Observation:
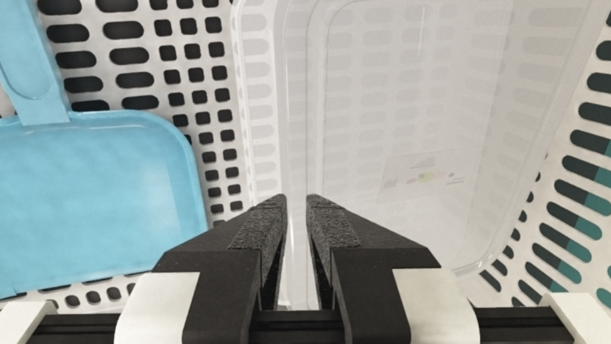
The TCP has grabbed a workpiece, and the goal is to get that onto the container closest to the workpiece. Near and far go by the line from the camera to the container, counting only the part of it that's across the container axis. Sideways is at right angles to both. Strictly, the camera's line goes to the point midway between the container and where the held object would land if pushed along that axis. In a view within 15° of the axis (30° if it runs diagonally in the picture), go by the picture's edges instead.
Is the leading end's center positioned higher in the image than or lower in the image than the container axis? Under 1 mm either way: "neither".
higher
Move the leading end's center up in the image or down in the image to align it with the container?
down
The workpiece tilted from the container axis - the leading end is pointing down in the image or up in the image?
up
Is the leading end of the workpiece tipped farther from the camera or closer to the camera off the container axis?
closer
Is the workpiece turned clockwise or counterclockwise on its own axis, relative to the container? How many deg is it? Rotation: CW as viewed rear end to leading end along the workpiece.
counterclockwise, 2°
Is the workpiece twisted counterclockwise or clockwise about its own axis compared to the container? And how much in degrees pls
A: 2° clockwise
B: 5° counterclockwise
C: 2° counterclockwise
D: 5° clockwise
C
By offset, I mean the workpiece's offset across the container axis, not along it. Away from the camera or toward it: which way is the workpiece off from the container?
away
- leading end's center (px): (419, 164)
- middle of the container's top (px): (374, 159)
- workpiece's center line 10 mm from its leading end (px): (430, 174)
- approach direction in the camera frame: [-0.26, -0.44, 0.86]
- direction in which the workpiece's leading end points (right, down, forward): [-0.32, -0.55, 0.77]
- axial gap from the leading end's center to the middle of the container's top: 20 mm
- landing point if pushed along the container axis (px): (400, 150)
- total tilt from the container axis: 9°
